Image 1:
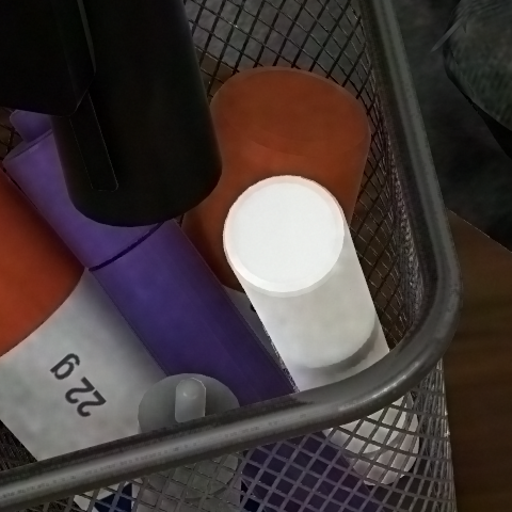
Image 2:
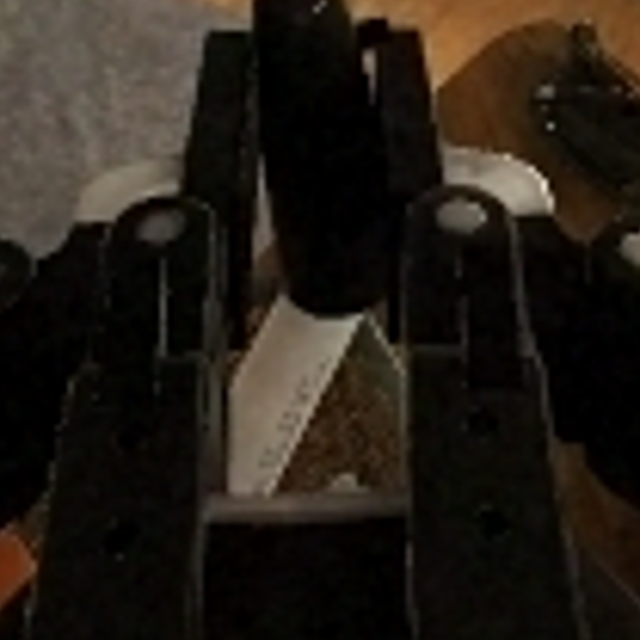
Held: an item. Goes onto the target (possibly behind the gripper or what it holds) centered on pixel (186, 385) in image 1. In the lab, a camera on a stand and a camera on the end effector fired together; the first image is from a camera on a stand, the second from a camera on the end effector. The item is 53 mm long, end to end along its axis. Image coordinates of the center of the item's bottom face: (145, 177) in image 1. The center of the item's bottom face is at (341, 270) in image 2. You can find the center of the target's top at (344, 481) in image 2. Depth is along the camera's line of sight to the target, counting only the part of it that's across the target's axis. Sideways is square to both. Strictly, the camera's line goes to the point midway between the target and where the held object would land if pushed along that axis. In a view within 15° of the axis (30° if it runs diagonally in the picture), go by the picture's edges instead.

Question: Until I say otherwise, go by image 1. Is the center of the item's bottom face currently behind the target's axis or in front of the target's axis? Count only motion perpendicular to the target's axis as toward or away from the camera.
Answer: in front

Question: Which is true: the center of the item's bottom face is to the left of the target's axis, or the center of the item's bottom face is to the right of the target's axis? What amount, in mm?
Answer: right, 6.7 mm

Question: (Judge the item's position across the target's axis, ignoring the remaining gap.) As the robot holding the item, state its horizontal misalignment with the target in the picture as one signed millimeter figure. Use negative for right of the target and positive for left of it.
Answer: -6.7 mm

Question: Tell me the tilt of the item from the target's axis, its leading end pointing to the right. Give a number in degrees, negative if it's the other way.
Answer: -8.6

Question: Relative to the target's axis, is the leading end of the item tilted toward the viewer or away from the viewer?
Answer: toward

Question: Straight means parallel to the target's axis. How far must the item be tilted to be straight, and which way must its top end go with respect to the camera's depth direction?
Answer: 2.8 degrees, top end toward the camera

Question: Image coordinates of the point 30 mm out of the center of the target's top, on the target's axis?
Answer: (112, 235)

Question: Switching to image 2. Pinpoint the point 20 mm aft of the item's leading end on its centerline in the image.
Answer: (324, 167)

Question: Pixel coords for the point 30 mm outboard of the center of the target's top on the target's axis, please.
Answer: (347, 360)

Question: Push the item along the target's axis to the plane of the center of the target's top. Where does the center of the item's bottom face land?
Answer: (338, 435)

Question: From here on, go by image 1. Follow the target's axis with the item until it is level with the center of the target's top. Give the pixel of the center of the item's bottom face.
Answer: (241, 385)

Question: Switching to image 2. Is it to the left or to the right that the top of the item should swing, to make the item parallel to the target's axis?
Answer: right

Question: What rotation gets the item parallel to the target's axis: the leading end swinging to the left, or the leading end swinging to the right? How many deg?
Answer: left, 7.8°
